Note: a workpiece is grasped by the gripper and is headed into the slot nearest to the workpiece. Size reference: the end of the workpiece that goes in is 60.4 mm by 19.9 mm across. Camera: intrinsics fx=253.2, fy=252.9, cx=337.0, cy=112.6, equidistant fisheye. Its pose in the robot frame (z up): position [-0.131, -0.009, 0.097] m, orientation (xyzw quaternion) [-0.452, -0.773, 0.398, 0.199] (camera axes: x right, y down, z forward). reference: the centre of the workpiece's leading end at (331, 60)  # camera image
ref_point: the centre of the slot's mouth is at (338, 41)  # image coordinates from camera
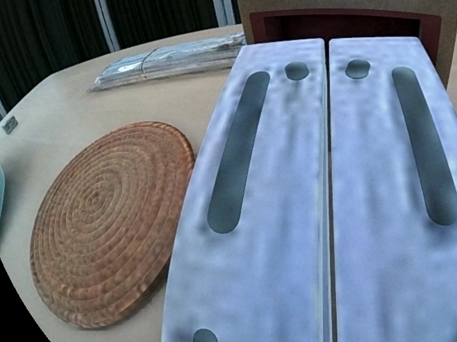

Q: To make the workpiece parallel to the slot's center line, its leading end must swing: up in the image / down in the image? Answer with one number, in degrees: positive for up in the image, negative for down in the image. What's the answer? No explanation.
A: -8
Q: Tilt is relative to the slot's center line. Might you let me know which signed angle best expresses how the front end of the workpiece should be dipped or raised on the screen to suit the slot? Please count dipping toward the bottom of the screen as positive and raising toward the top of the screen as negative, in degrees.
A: +8°
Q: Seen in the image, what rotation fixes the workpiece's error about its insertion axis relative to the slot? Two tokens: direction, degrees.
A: anticlockwise 3
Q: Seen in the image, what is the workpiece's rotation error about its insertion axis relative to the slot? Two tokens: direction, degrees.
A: clockwise 3
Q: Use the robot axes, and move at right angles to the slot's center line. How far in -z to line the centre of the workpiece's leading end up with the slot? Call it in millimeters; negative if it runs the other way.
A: -3.1
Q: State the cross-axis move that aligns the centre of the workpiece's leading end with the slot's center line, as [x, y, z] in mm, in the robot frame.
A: [0.0, -0.1, 3.1]
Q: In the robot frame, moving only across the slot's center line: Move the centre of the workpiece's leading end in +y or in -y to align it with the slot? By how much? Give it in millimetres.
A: -y, 0.1 mm
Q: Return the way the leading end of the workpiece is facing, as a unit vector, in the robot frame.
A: [-0.83, -0.53, 0.16]
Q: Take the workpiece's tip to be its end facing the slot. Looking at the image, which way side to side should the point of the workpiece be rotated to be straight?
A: Right
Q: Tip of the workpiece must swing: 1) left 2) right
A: 2
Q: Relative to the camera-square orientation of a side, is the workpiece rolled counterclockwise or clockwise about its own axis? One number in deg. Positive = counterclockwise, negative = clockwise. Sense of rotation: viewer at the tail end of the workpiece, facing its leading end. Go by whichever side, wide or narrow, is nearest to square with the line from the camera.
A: 1
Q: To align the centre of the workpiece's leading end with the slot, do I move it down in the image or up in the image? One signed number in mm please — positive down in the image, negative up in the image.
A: -3.1
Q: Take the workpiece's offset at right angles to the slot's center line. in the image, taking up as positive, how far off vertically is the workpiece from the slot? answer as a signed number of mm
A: -3.1 mm
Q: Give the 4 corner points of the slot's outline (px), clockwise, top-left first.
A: (262, 16), (422, 19), (417, 73), (271, 63)
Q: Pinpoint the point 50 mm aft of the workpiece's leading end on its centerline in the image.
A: (335, 194)
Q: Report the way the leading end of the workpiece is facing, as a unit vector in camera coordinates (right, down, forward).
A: [-0.03, -0.72, 0.69]
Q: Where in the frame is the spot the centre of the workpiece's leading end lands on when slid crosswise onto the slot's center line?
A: (330, 53)
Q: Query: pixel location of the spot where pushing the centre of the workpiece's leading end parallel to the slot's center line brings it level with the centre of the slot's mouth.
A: (339, 48)
